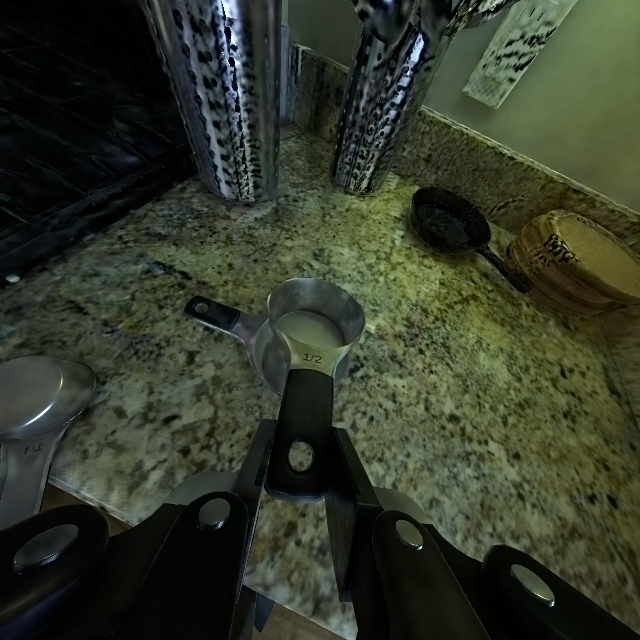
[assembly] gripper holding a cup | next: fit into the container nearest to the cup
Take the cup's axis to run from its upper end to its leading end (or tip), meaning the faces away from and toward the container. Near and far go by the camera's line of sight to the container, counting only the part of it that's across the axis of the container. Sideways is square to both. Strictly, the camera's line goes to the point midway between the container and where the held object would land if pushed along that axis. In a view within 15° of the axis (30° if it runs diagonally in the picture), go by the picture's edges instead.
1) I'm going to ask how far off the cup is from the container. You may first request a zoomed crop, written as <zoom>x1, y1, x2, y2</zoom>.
<zoom>230, 250, 430, 450</zoom>
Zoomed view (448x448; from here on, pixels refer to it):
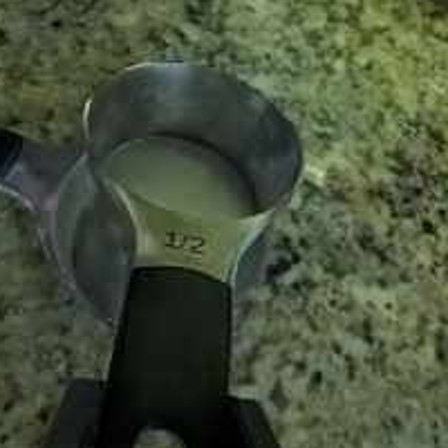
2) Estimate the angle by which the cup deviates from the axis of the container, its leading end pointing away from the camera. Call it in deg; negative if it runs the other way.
-18
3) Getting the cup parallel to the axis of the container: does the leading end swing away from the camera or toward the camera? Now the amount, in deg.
18 deg away
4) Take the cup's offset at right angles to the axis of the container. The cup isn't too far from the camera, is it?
Yes, it is.
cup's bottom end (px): (176, 195)
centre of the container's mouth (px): (166, 219)
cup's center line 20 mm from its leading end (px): (188, 159)
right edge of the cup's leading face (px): (256, 227)
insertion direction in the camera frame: [-0.21, 0.42, 0.89]
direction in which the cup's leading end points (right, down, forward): [-0.25, 0.67, 0.70]
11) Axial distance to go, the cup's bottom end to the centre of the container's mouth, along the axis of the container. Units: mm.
Hard to tell from this far: about 0 to 17 mm. A closer look would help.
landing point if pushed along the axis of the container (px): (172, 205)
